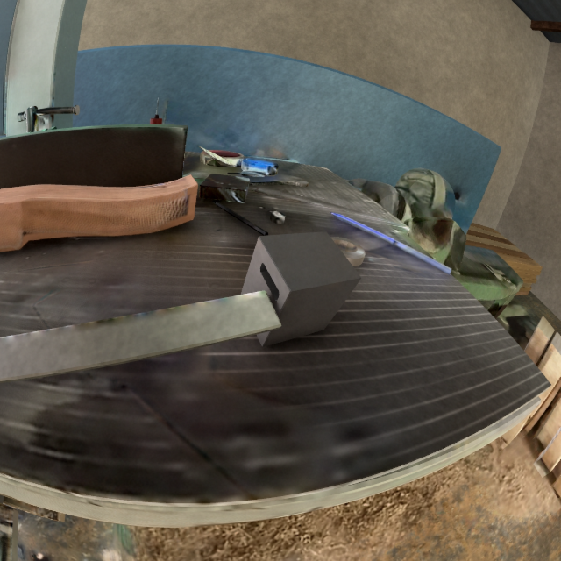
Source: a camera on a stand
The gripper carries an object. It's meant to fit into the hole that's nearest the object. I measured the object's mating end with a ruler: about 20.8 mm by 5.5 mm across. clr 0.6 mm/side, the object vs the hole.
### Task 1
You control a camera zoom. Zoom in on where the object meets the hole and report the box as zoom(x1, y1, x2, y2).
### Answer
zoom(90, 180, 340, 430)
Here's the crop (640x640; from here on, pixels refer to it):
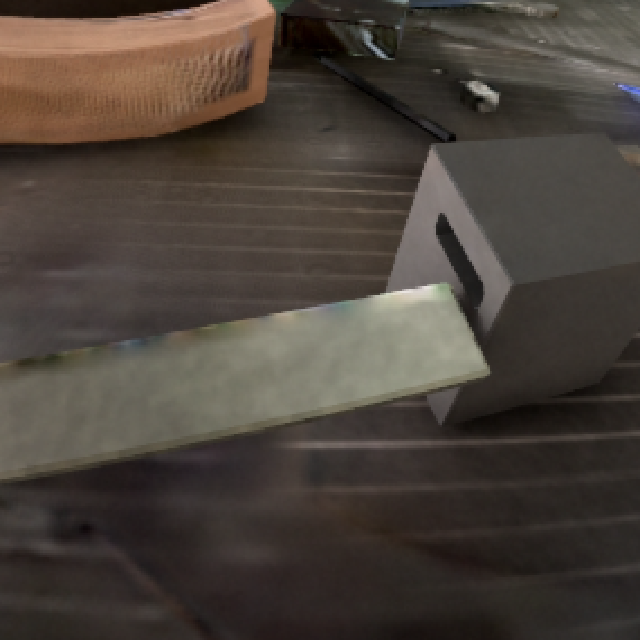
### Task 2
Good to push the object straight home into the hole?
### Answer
Not yet. Swing the object's rear end 4° toward the camera, pivoting on its leading end. Twist it 11° counterclockwise, as seen from its rear end. Shift the object 14.3 mm up in the image and 2.3 mm away from the camera. Then guide it straight in.
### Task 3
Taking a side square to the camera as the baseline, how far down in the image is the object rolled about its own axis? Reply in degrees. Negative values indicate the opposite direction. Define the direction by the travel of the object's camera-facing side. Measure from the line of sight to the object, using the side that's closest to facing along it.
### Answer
-19
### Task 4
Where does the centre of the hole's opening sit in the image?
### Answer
(458, 259)
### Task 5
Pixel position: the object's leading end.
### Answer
(470, 330)
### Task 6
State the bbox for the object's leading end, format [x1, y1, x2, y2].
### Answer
[451, 283, 491, 378]
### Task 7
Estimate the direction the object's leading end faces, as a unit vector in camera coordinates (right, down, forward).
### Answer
[0.88, -0.18, 0.43]
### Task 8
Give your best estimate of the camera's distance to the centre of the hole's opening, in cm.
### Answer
14.6 cm
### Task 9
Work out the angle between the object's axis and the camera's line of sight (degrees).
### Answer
67°
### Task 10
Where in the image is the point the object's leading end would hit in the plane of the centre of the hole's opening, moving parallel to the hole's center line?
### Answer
(477, 329)
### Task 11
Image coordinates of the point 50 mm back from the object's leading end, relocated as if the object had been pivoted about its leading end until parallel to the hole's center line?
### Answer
(215, 382)
